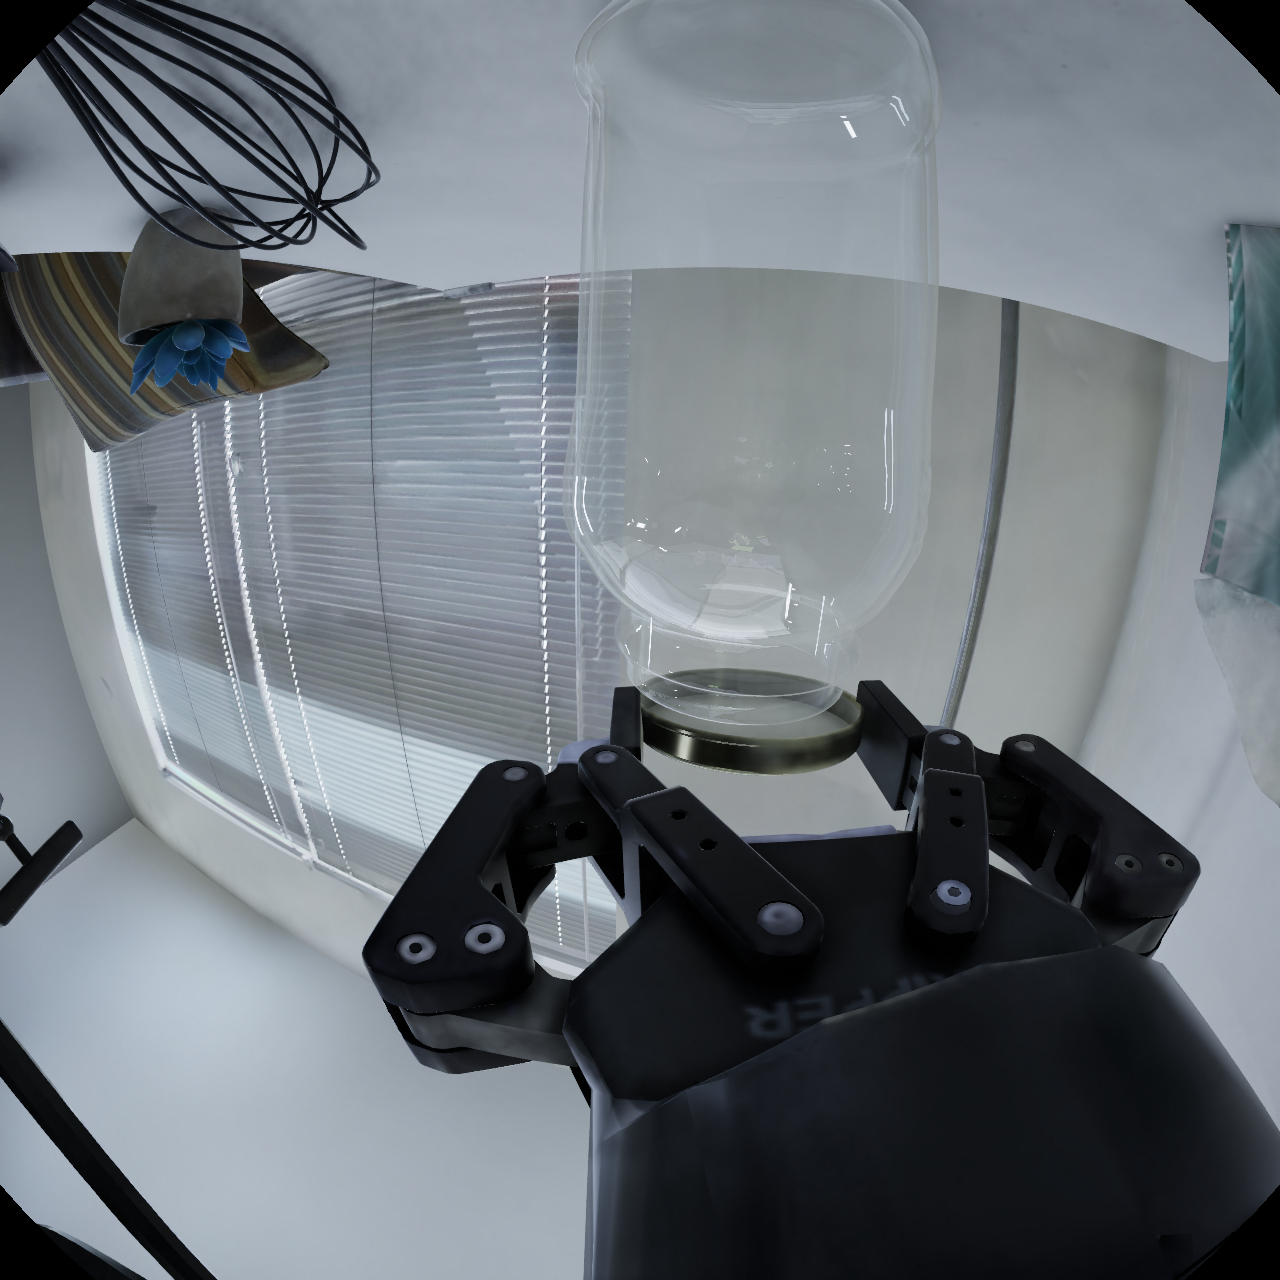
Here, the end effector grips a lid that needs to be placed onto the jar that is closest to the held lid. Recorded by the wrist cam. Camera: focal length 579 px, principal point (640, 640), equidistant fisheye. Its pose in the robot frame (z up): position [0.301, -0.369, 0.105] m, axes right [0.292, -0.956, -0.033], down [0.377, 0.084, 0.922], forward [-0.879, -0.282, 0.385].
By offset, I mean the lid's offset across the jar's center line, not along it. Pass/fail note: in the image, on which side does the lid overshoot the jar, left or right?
Right

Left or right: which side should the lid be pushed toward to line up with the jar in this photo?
left

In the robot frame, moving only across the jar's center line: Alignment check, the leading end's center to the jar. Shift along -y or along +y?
+y

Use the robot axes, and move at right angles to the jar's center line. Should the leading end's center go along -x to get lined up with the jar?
No

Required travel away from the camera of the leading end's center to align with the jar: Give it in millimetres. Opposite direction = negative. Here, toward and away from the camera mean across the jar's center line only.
-10

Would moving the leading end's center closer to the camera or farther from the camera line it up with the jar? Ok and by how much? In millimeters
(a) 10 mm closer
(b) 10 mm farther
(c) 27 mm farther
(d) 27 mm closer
a

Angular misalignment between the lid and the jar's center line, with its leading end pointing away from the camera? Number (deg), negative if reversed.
11

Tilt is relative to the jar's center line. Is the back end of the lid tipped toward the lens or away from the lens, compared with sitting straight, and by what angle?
Toward the lens, 11°

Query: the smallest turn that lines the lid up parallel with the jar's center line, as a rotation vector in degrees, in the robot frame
[3, -10, 0]

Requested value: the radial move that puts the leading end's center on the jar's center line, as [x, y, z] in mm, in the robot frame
[6.2, 9.3, 0.0]

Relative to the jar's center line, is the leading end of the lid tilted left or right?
Left

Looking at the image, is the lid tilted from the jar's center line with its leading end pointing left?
Yes

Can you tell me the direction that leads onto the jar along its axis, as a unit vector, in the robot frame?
[0.00, 0.00, -1.00]
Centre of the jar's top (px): (734, 670)
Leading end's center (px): (750, 696)
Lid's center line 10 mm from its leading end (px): (747, 729)
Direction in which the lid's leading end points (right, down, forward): [0.03, -0.98, -0.21]
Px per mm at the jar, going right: 3.8
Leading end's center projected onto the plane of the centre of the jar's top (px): (755, 657)
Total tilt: 11°
